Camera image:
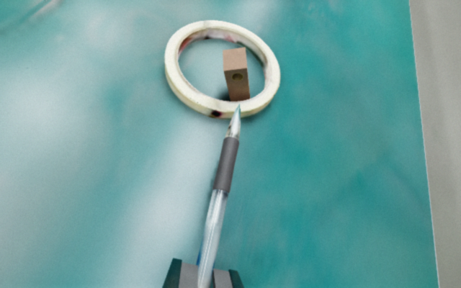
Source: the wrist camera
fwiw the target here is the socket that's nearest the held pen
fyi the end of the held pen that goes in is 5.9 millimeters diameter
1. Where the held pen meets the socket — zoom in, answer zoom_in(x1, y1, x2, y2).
zoom_in(190, 40, 300, 150)
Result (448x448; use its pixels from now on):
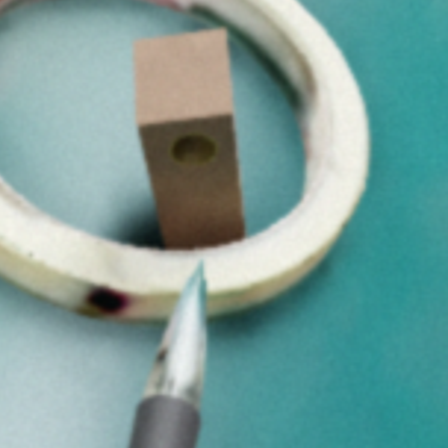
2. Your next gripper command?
Swing the held pen's tail end 13° to the right, pivoting on its leading end. Shift the held pen 2.6 mm further from the camera. Then guide it straight in.
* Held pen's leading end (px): (201, 260)
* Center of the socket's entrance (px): (193, 150)
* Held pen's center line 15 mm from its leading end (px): (183, 343)
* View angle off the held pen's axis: 55°
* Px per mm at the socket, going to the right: 6.0
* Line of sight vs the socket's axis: 50°
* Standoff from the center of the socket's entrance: 23.8 mm
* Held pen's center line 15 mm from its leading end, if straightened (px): (207, 345)
